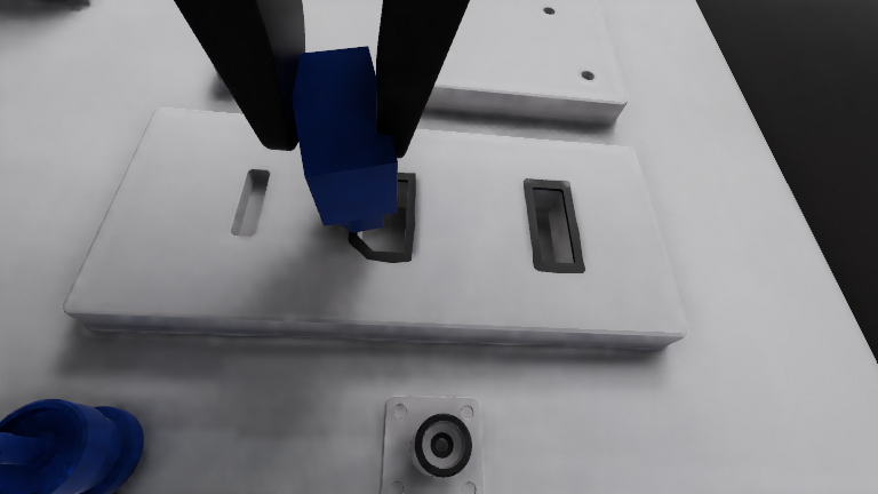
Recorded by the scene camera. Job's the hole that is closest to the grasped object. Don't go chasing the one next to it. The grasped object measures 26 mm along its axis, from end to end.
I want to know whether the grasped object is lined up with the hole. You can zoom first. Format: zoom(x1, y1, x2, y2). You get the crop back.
zoom(230, 30, 500, 300)
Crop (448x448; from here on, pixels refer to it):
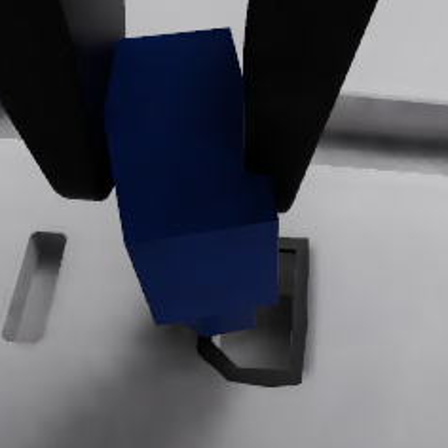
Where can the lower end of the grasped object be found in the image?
(207, 272)
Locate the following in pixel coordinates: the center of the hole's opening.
(254, 304)
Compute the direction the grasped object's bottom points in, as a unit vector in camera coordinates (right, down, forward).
[-0.10, 0.36, 0.93]
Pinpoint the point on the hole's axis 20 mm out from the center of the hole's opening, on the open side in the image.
(253, 197)
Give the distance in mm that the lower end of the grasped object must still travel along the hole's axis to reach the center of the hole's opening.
6 mm
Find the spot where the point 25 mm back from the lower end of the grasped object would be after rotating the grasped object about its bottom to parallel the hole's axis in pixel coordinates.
(188, 104)
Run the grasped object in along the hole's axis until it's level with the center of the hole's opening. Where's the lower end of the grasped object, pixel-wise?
(211, 299)
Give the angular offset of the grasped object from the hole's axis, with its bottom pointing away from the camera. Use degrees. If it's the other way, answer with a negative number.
7
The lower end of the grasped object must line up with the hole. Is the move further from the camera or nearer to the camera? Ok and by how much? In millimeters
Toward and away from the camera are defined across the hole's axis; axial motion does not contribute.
Nearer, 1 mm
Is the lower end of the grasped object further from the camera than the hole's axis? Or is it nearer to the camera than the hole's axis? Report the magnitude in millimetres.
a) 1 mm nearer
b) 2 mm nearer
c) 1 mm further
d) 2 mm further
c
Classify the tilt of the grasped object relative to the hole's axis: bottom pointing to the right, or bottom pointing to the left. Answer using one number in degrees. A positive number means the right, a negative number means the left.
1
